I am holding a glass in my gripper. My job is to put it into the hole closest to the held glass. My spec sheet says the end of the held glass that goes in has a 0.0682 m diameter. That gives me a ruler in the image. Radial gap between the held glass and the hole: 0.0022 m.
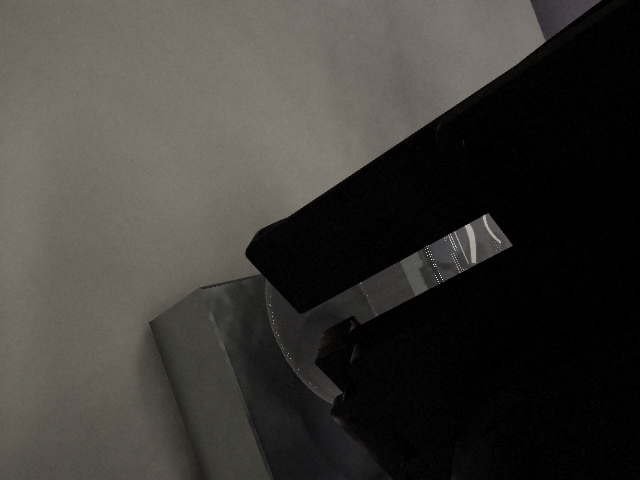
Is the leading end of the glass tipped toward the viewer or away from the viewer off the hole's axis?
Toward
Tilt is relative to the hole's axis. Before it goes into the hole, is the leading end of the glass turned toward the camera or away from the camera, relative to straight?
toward
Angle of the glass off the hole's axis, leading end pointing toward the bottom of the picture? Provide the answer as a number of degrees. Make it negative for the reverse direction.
+1
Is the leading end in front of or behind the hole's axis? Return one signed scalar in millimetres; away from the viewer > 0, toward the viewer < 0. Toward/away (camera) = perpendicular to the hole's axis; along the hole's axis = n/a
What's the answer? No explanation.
-9.0
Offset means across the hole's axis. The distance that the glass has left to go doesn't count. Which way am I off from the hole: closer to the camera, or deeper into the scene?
Closer to the camera.
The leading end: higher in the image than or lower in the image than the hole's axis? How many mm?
Higher, 28.6 mm
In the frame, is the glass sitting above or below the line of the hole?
Above
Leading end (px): [330, 321]
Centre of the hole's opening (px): [364, 388]
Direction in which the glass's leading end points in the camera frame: [-0.72, 0.45, 0.53]
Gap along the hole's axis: 5.0 mm
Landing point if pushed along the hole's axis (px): [322, 325]
